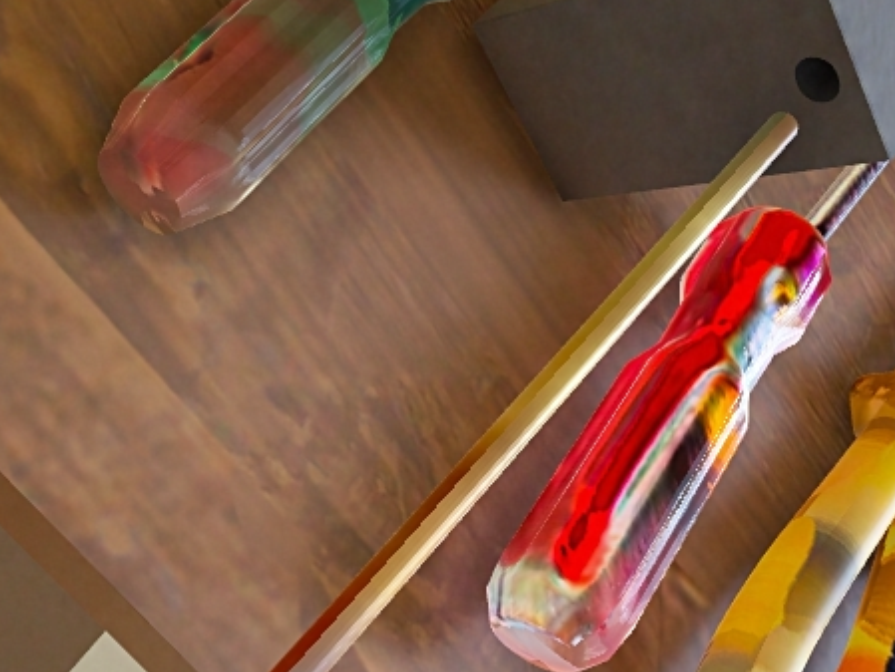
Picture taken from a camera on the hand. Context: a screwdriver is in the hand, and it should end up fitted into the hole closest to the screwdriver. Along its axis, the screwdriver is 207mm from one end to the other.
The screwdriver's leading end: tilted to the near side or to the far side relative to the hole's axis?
Far side
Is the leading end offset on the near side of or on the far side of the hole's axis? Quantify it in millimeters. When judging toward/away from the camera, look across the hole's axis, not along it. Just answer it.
Far side, 0.4 mm
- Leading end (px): (784, 124)
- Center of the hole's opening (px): (817, 80)
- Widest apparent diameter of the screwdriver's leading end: 31 px
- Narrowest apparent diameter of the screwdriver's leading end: 26 px
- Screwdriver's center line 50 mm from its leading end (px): (612, 294)
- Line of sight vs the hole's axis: 40°
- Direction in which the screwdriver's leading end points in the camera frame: [0.61, -0.57, 0.55]
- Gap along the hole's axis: 11.2 mm
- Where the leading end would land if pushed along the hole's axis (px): (818, 83)
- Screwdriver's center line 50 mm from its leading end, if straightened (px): (608, 334)
